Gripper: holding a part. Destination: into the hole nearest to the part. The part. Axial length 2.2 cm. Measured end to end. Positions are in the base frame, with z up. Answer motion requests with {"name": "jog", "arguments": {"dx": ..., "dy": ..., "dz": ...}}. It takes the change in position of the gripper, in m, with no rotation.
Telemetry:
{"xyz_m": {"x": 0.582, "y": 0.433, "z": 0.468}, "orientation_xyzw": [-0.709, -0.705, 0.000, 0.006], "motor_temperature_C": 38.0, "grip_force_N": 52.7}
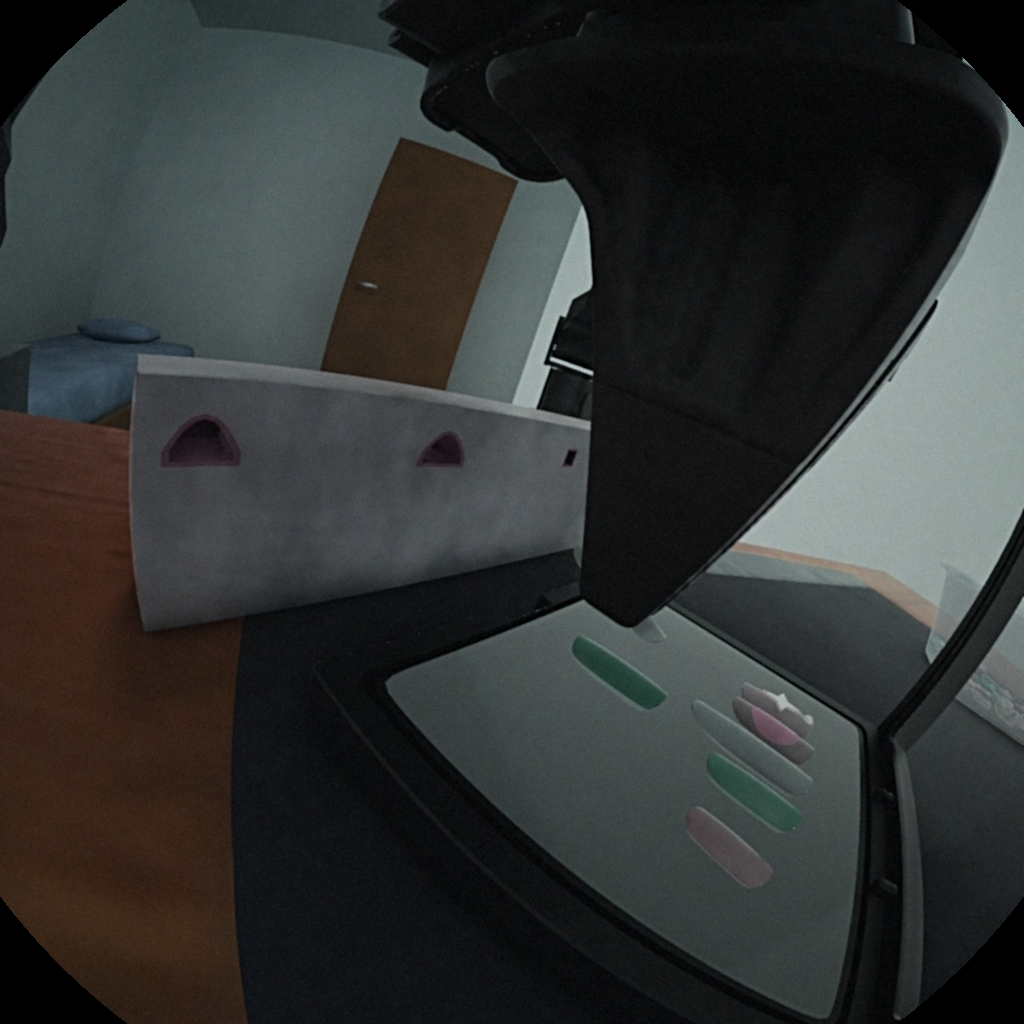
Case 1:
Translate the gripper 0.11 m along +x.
{"name": "jog", "arguments": {"dx": 0.110, "dy": 0.000, "dz": 0.000}}
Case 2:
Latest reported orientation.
[-0.709, -0.705, 0.000, 0.006]
